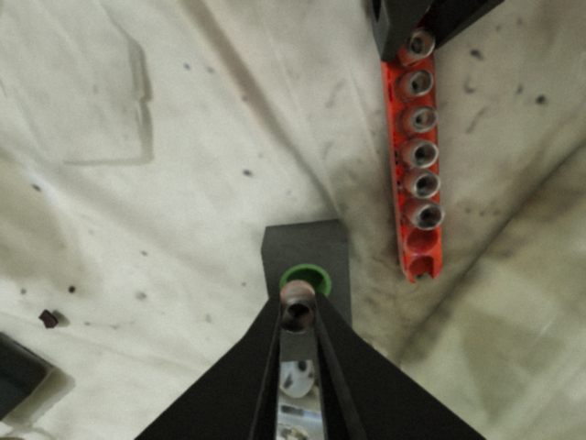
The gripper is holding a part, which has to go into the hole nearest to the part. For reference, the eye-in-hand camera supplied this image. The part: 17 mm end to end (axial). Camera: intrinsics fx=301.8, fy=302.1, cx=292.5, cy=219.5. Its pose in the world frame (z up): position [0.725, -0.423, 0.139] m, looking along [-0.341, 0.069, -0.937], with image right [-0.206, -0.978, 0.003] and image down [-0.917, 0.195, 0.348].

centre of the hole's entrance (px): [305, 286]
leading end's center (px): [297, 296]
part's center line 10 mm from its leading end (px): [298, 307]
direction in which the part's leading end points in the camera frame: [-0.01, -0.17, 0.98]
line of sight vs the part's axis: 24 degrees
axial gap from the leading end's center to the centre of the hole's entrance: 1.03 cm
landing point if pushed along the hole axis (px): [297, 281]
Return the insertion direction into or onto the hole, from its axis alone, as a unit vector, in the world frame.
[0.00, 0.00, -1.00]
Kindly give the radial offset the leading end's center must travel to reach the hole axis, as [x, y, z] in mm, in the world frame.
[-2.8, -2.9, 0.0]
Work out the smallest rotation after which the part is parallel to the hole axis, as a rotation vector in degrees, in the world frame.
[-2, -10, 0]
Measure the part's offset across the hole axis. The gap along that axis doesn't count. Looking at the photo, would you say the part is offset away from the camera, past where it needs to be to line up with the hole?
No
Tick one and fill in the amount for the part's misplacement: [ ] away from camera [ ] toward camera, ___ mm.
Toward camera, 2.3 mm
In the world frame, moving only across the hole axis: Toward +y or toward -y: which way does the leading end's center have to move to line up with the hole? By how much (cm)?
0.29 cm -y
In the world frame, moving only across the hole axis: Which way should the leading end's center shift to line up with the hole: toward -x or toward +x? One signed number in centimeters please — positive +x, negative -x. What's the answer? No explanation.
-0.28
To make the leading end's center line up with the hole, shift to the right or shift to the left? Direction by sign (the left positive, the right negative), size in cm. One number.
-0.33
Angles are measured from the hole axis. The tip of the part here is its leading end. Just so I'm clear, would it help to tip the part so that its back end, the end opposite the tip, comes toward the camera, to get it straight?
No
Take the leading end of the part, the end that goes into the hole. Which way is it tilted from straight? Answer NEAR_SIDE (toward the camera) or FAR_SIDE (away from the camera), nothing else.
FAR_SIDE
